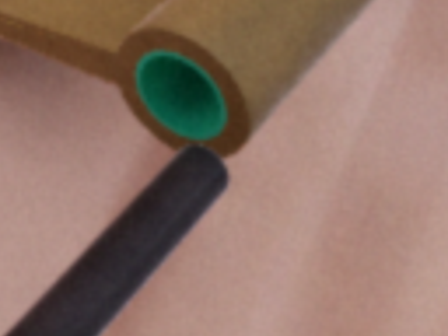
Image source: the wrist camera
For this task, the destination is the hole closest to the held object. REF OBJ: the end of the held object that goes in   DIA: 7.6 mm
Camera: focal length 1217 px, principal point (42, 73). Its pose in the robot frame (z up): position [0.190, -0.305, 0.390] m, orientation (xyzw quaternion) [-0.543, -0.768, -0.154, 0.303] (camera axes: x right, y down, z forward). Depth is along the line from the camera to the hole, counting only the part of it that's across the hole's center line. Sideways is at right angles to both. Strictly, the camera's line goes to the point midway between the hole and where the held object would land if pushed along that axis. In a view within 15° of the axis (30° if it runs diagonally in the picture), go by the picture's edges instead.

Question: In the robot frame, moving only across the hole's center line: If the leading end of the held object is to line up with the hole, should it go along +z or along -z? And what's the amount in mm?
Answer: 8.8 mm -z
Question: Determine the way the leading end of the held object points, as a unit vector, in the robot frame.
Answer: [-0.84, 0.54, 0.07]
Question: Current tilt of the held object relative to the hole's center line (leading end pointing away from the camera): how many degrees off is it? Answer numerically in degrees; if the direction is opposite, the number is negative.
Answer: -5
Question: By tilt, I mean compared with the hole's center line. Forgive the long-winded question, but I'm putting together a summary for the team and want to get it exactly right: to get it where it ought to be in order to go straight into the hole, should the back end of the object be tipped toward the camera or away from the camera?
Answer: Toward
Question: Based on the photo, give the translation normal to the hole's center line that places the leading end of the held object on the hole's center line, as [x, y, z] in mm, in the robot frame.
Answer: [-2.5, -3.6, -8.8]
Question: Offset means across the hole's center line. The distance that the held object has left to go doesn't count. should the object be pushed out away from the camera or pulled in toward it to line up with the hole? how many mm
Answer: pushed out away from the camera, 5.6 mm
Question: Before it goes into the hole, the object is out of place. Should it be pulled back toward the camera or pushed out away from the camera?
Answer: Pushed out
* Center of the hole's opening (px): (179, 96)
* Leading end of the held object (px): (212, 159)
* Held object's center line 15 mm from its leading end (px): (136, 243)
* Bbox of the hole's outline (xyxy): [140, 56, 221, 134]
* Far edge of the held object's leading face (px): (201, 170)
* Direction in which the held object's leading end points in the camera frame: [0.63, -0.59, 0.50]
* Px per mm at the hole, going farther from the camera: 5.0
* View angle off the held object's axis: 57 degrees
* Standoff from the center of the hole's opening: 8.1 mm
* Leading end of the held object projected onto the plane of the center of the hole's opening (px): (248, 119)
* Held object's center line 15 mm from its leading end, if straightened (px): (140, 239)
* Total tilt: 5 degrees
